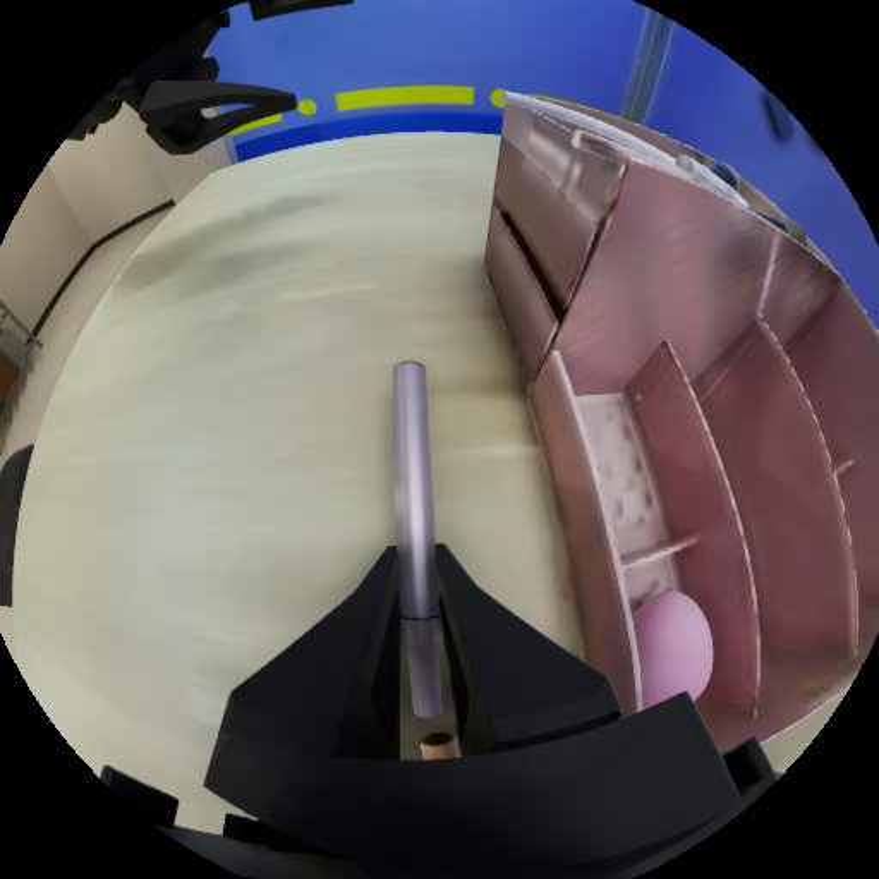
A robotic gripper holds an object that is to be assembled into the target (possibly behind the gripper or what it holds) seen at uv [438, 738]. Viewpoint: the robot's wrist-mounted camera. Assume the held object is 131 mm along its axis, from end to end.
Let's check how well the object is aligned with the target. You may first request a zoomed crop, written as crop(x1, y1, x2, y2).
crop(330, 610, 510, 790)
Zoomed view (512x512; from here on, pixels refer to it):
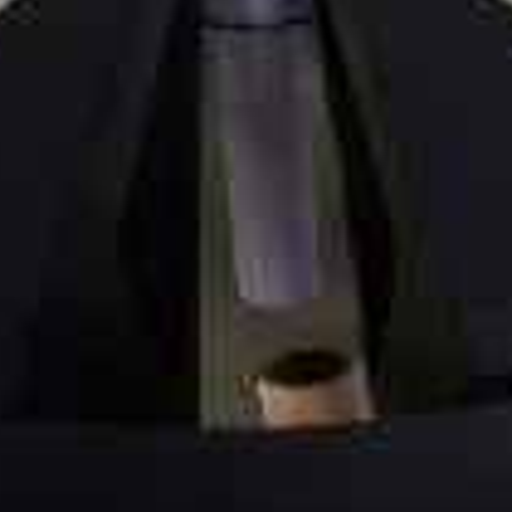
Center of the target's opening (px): (308, 367)
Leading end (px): (279, 290)
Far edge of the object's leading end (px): (277, 274)
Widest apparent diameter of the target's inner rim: 89 px
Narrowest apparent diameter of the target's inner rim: 36 px
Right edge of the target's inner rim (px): (353, 360)
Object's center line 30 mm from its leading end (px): (262, 75)
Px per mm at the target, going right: 7.9
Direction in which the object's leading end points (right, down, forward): [0.07, 0.94, -0.34]
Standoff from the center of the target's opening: 13.8 mm
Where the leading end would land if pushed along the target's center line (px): (295, 379)
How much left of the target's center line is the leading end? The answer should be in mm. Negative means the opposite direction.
1.9
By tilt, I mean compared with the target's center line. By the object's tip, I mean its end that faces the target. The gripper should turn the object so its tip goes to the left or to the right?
So the tip goes to the right.
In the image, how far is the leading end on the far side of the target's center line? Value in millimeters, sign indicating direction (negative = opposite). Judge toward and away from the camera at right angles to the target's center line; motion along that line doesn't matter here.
-3.1
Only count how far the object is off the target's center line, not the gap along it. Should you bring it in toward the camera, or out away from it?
Out away from it
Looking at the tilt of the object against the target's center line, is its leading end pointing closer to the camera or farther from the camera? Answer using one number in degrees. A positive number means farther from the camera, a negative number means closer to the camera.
4
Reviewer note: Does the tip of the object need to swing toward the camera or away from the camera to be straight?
The tip needs to swing 4° toward the camera.
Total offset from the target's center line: 3.7 mm
